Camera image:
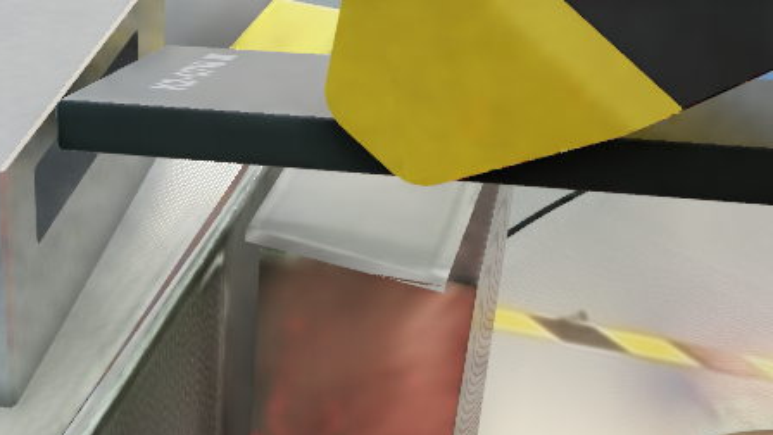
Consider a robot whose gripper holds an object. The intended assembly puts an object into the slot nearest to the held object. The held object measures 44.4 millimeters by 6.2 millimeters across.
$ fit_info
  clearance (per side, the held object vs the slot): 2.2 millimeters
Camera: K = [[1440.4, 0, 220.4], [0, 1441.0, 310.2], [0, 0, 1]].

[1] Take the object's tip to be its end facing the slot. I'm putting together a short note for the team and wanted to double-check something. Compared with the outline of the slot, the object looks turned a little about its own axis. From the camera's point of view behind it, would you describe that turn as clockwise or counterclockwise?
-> Clockwise

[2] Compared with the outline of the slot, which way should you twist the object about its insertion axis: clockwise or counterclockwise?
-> Twist it counterclockwise.

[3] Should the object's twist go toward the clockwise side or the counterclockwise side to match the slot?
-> counterclockwise

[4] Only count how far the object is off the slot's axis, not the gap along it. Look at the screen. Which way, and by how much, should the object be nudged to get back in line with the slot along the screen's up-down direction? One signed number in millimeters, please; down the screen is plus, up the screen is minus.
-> +4.9 mm

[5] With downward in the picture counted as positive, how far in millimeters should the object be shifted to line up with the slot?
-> +4.9 mm

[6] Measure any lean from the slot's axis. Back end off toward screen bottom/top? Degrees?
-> Toward screen top, 2°

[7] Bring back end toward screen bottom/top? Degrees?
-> Toward screen bottom, 2°

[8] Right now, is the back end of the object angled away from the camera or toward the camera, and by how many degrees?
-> Toward the camera, 5 degrees
